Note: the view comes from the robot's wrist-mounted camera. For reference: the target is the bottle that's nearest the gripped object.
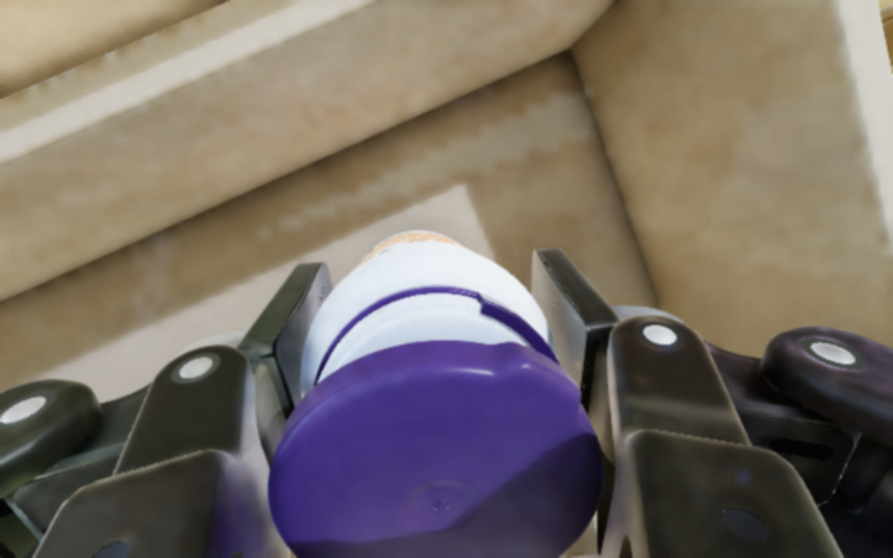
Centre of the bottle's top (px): (441, 434)
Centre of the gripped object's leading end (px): (441, 467)
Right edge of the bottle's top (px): (560, 411)
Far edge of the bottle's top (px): (458, 541)
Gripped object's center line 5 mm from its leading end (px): (444, 504)
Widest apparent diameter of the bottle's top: 244 px
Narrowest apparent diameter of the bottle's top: 224 px
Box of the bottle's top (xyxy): [315, 313, 557, 542]
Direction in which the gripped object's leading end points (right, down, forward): [-0.07, -0.41, 0.91]
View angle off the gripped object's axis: 50°
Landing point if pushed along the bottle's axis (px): (436, 434)

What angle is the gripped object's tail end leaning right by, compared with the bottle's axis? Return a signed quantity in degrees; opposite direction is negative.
-4

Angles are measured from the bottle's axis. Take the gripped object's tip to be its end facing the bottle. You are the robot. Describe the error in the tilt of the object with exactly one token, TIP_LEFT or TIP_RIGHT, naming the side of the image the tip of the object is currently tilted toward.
TIP_RIGHT

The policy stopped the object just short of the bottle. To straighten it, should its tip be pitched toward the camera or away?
Its tip should be pitched away from the camera.

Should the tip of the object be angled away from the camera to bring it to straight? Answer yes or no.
yes
